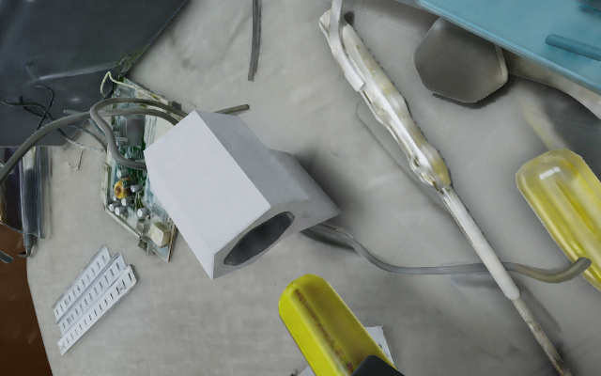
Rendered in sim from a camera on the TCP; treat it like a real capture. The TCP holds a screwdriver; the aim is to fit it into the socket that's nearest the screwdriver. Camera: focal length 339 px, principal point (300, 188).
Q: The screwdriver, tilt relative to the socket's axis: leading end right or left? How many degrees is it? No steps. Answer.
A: right, 0.2 deg
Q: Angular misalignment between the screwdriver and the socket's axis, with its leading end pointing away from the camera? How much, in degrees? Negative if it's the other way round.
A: 14.0
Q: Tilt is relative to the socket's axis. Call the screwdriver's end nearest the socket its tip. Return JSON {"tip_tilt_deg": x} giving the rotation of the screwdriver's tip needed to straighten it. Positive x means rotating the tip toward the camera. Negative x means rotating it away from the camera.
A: {"tip_tilt_deg": 14.0}
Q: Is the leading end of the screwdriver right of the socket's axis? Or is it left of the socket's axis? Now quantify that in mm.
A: left, 0.6 mm
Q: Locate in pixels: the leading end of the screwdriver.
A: (293, 285)
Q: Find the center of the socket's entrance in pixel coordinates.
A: (261, 239)
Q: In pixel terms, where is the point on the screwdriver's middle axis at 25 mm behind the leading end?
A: (342, 351)
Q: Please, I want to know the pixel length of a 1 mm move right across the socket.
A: 2.9
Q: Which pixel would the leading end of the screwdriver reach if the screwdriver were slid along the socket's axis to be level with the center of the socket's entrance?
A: (259, 240)
